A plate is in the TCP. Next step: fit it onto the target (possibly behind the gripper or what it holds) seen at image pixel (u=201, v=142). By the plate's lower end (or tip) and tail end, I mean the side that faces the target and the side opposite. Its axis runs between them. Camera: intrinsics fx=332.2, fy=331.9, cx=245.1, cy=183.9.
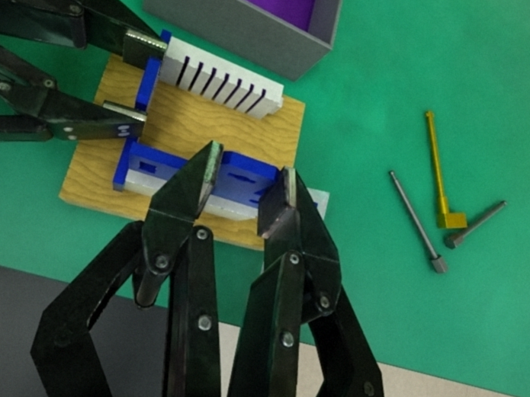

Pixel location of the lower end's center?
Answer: (215, 190)
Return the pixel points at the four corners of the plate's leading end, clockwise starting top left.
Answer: (132, 159), (290, 209), (288, 218), (128, 169)
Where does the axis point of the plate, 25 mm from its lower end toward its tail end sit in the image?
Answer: (226, 183)
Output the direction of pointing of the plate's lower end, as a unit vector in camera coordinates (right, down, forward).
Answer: [-0.32, 0.18, 0.93]
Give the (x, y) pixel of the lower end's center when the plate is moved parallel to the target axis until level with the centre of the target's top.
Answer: (200, 197)
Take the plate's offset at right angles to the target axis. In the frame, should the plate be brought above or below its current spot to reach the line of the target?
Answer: Above
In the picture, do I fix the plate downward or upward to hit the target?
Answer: Fix it upward in the picture.
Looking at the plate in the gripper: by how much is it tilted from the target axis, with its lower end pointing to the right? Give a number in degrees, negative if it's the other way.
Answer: 2
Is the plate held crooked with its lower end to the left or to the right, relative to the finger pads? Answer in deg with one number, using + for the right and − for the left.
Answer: -1
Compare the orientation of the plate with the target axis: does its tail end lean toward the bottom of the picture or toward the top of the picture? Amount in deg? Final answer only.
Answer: 1° up
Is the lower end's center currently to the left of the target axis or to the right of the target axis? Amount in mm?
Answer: 0.0 mm
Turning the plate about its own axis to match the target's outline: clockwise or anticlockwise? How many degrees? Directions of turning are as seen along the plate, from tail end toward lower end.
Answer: 1° anticlockwise
